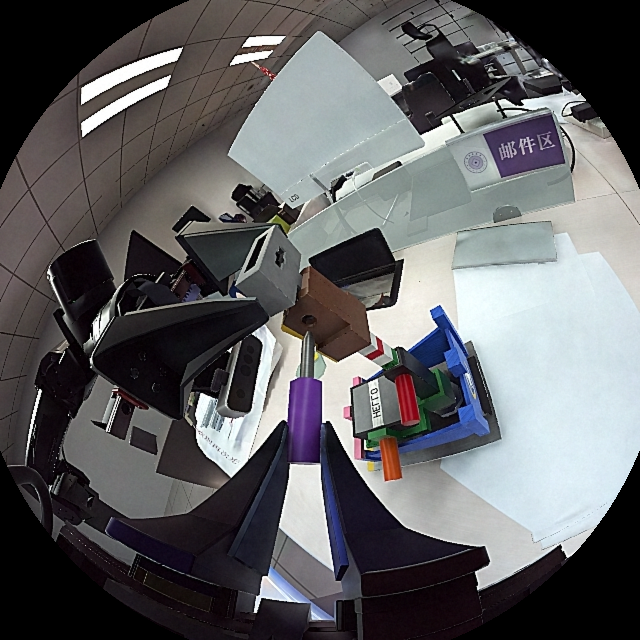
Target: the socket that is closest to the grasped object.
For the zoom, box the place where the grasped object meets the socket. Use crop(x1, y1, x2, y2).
crop(250, 270, 350, 370)
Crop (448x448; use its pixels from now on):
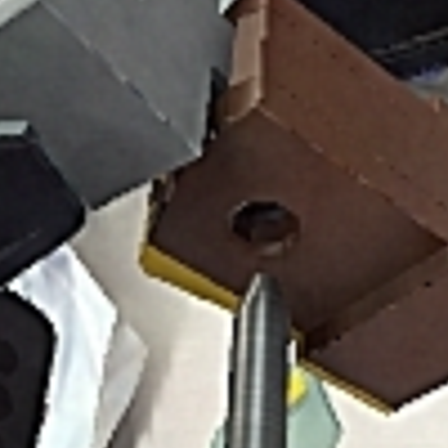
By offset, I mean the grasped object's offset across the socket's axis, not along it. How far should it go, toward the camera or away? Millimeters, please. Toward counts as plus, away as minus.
+7 mm
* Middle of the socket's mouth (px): (262, 227)
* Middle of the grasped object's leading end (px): (263, 281)
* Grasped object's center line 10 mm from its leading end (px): (260, 351)
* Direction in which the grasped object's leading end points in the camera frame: [0.01, -0.78, 0.63]
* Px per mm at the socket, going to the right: 8.4
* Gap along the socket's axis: 3 mm
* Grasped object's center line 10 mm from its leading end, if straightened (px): (260, 348)
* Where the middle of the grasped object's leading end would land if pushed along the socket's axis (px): (264, 264)
